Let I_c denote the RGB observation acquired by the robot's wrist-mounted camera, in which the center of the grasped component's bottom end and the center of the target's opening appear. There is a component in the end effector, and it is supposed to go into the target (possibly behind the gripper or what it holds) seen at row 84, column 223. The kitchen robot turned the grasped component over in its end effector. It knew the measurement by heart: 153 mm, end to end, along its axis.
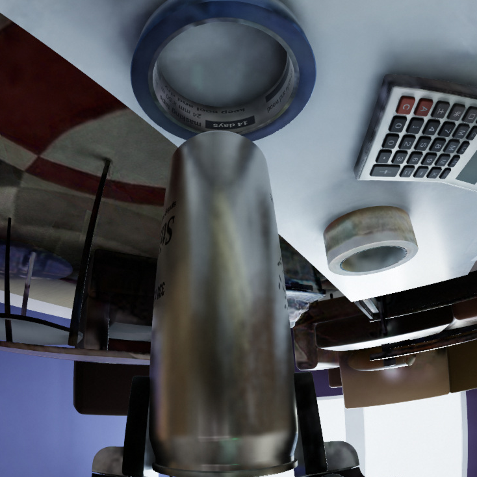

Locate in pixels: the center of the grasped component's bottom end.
(218, 163)
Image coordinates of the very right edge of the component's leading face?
(260, 162)
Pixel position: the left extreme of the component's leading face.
(176, 164)
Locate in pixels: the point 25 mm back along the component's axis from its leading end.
(218, 194)
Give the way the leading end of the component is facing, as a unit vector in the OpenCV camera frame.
[-0.03, -0.85, 0.53]
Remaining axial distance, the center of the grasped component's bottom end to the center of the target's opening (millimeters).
17.5 mm
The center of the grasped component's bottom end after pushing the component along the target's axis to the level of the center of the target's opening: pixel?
(217, 141)
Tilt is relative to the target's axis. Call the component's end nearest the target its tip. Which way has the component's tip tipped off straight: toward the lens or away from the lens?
Away from the lens, by 10°.
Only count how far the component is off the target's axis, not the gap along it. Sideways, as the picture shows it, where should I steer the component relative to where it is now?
Further right
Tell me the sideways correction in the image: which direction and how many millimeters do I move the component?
Right, 4.1 mm
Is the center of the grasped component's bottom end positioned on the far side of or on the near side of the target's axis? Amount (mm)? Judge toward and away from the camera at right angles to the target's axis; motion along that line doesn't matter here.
43.7 mm to the far side
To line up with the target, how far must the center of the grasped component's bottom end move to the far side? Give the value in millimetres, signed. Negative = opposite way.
-43.7
